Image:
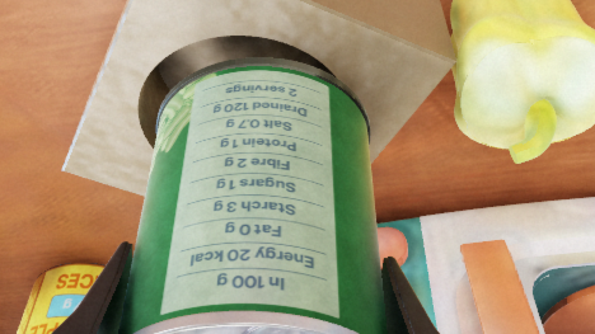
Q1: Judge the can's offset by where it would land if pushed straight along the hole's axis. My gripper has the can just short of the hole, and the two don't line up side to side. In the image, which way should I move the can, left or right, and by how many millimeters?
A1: Left, 6.5 mm
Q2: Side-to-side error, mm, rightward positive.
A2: 6.5 mm
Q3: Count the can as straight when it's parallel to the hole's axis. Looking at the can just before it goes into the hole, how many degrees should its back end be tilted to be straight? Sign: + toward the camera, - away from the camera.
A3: +5°
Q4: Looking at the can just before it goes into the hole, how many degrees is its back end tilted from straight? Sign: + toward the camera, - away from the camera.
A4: -5°
